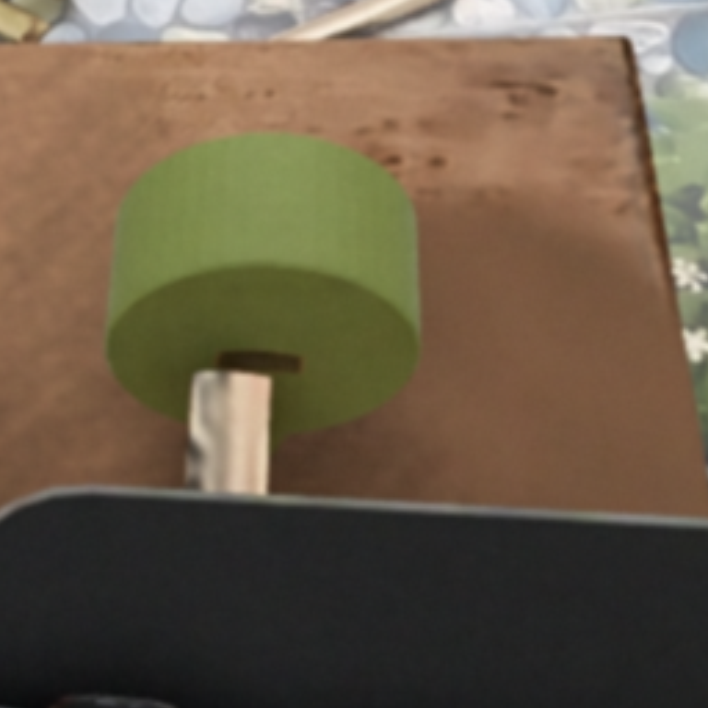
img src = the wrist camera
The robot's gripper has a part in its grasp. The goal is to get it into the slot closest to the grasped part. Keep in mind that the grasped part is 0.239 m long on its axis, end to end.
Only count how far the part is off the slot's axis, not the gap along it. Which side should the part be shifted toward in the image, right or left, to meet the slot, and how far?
Right, 4.5 mm
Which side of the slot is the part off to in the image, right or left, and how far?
Left, 4.5 mm
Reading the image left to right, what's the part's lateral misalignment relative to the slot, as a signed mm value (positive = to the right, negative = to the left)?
-4.5 mm
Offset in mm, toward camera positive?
-2.3 mm
